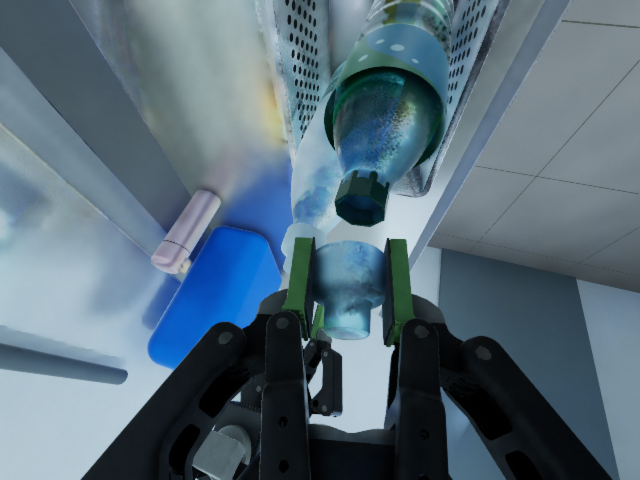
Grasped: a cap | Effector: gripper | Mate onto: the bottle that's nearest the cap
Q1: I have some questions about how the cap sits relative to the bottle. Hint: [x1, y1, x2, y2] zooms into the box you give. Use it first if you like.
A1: [280, 140, 510, 370]
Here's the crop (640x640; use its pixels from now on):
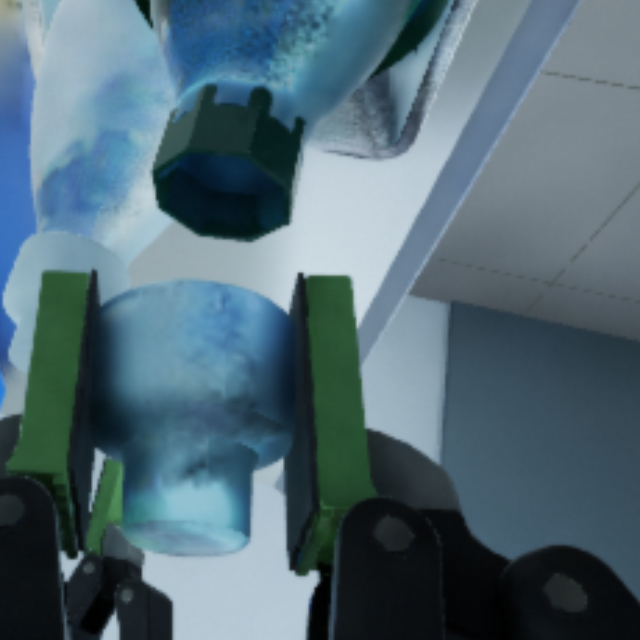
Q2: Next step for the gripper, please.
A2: Tilt the cap's rear end 11.0 deg left, pivoting on its leading end. Move the cap 4 mm away from the camera. Then push it straight on.
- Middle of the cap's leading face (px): (192, 329)
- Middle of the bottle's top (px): (221, 197)
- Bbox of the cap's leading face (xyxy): [91, 274, 295, 373]
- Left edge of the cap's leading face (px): (91, 320)
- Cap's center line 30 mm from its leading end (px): (186, 504)
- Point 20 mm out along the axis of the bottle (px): (199, 280)
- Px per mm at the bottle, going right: 5.1
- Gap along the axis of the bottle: 32 mm
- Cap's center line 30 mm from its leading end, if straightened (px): (148, 497)
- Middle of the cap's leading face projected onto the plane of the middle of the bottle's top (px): (229, 186)
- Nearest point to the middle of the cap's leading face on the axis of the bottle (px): (183, 338)
